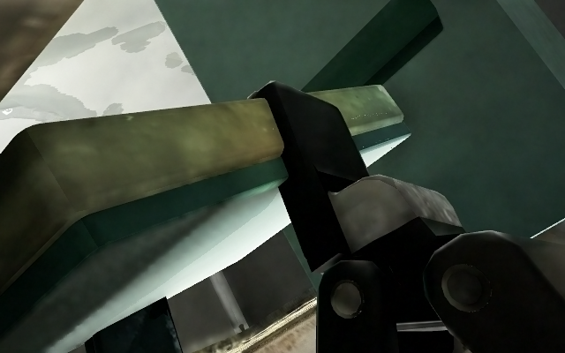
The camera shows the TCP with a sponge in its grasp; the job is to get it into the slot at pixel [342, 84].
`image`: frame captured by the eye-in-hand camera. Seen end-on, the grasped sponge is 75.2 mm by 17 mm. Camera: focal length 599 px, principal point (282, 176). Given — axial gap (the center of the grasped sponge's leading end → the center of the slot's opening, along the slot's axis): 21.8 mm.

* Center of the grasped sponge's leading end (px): (304, 179)
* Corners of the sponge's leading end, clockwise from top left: (213, 219), (381, 82), (416, 131), (240, 260)
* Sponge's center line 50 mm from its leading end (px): (206, 217)
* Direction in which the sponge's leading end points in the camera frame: [0.48, -0.17, 0.86]
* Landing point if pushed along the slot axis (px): (344, 172)
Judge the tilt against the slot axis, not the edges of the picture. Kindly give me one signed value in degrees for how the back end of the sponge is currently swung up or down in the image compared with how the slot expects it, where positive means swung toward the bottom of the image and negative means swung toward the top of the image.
+4°
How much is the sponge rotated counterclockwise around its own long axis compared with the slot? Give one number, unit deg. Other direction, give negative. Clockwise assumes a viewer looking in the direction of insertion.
-1
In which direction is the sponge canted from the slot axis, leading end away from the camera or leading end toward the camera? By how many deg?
Away, 10 deg
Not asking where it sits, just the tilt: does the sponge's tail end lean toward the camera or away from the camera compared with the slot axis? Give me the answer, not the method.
Toward
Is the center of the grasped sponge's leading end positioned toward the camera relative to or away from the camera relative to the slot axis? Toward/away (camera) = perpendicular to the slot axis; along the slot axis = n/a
Away
